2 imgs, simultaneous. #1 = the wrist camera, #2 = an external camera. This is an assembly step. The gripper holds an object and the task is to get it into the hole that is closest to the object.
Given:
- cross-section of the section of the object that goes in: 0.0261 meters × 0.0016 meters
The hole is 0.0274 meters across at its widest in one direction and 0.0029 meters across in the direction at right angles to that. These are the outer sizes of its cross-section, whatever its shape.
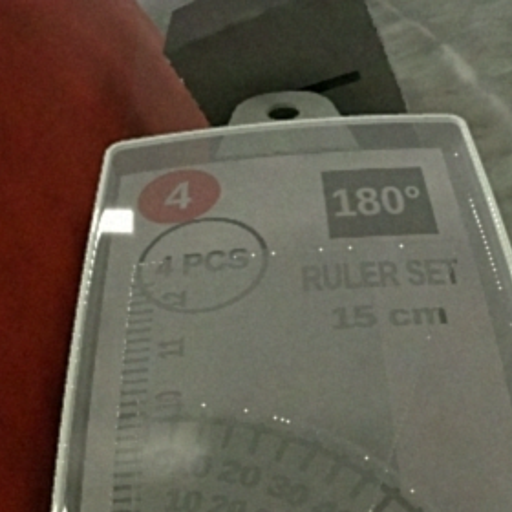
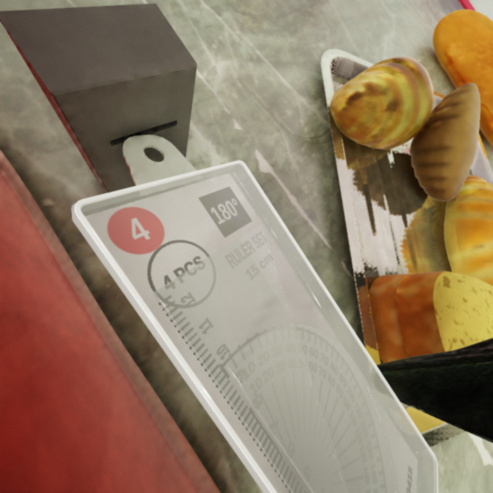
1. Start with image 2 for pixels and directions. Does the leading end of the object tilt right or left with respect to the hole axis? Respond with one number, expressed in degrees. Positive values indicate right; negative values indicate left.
+1
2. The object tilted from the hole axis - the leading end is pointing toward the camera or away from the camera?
toward
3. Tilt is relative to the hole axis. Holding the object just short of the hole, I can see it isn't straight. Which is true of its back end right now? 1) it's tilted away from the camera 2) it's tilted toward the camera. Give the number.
1
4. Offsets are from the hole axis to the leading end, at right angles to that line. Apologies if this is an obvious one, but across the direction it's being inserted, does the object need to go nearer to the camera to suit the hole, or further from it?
further
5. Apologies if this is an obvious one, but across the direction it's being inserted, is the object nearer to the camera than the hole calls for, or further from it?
nearer
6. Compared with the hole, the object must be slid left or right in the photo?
Right
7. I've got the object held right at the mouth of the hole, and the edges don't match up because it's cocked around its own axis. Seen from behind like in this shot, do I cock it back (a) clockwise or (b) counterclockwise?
b
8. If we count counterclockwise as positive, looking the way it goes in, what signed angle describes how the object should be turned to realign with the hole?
18°
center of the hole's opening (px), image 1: [301, 93]
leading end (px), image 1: [282, 94]
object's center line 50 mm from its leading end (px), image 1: [293, 248]
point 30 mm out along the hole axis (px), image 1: [309, 169]
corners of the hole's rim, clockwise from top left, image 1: [243, 109], [357, 69], [362, 79], [248, 118]
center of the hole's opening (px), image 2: [145, 132]
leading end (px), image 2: [142, 136]
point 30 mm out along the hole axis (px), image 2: [189, 195]
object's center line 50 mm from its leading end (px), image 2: [216, 248]
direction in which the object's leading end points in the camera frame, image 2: [-0.55, -0.84, -0.03]
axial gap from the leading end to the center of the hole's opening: 3.5 mm
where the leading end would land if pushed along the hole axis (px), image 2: [136, 128]
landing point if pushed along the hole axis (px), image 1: [282, 86]
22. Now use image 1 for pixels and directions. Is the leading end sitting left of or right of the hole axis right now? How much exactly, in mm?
left, 4.2 mm
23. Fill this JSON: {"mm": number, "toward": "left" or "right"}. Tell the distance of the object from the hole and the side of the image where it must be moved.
{"mm": 4.2, "toward": "right"}
